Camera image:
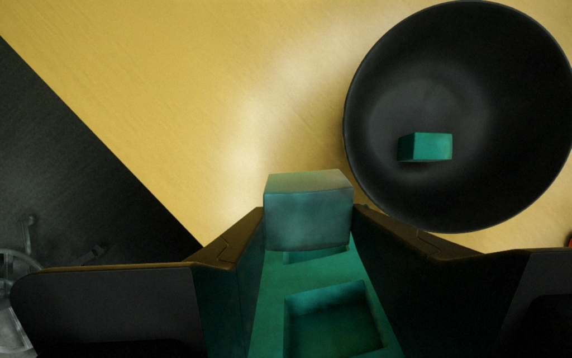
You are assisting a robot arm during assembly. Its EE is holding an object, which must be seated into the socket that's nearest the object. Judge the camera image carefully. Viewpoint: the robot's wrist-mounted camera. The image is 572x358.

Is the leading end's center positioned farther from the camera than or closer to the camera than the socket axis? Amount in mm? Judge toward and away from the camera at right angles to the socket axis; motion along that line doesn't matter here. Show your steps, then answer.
Leading end at [305, 233], socket at [328, 317]
Gap along the axis ≈ 35.4 mm
Pushed straight in, it lands at [318, 284]
Its miss has a component of 34.5 px farther from the camera
Scale that way ≈ 1.57 px/mm
Offset = 34.5 / 1.57 = 22.0 mm
Answer: 22.0 mm farther
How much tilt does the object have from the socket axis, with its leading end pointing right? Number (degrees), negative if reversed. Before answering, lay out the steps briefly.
Leading end at [305, 233]
30 mm back along its center line: [304, 179]
If it were straight, that would be at [292, 181]
The difference has a component of 12.5 px right
At about 2.07 px/mm, that's 12.5 / 2.07 = 6.0 mm
Its back end leans asin(6.0 / 30) = 12° that way, so its leading end points left
Answer: -12
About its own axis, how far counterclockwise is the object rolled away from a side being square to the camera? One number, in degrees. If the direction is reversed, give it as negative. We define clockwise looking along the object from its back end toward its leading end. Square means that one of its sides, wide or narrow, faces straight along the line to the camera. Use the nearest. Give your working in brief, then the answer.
Across its leading end, its midline runs from [268, 235] to [342, 231]
Square to the camera, that would run from [268, 233] to [342, 233]
So it's rolled about 5° counterclockwise
Answer: 5
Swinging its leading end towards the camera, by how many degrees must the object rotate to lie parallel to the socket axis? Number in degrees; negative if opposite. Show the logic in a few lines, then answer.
If it were straight, the object would be seen about 56° from end-on
It's seen about 59° from end-on
Its back end leans 59 - 56 = 3° farther from the camera, so its leading end points closer to the camera
Answer: -3
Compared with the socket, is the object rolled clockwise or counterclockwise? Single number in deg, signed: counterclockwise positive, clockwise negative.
1
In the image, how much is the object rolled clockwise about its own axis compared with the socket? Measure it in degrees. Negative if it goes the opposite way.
-1
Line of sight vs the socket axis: 39°
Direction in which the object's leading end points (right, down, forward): [0.04, 0.95, 0.31]
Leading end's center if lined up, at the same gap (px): [314, 260]
